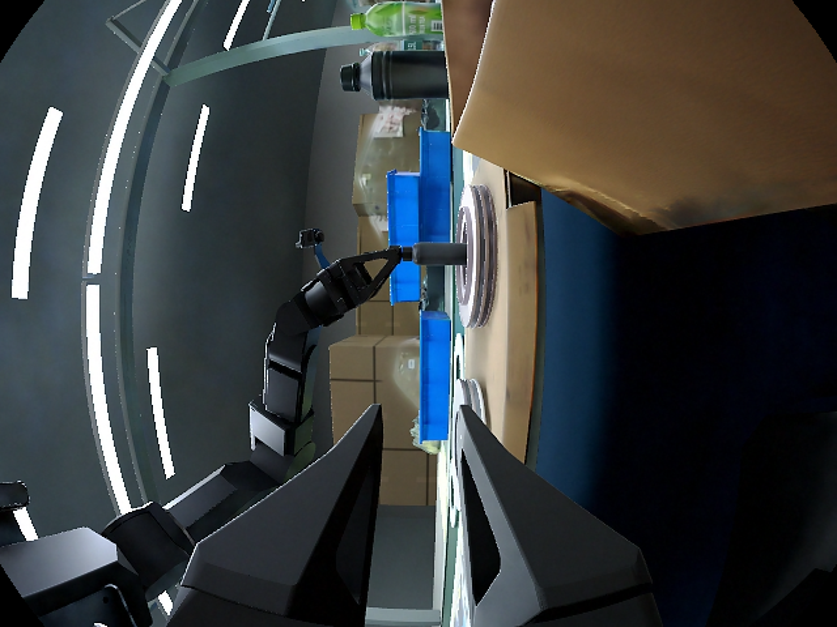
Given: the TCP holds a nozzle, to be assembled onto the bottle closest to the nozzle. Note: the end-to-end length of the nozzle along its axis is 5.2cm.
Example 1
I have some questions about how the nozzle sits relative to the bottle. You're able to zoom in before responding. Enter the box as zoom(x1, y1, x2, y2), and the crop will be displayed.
zoom(310, 180, 450, 320)
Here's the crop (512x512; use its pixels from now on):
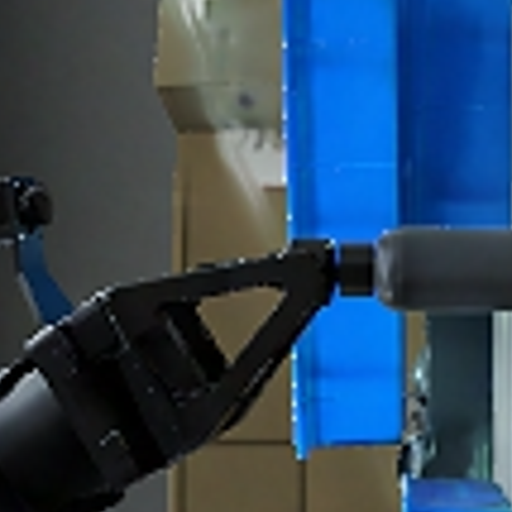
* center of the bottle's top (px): (338, 268)
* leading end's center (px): (330, 272)
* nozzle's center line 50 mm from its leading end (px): (203, 267)
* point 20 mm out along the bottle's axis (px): (285, 269)
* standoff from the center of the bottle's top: 3 mm
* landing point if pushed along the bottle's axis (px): (339, 272)
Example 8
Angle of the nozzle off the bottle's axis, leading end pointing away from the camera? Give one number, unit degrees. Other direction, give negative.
-5
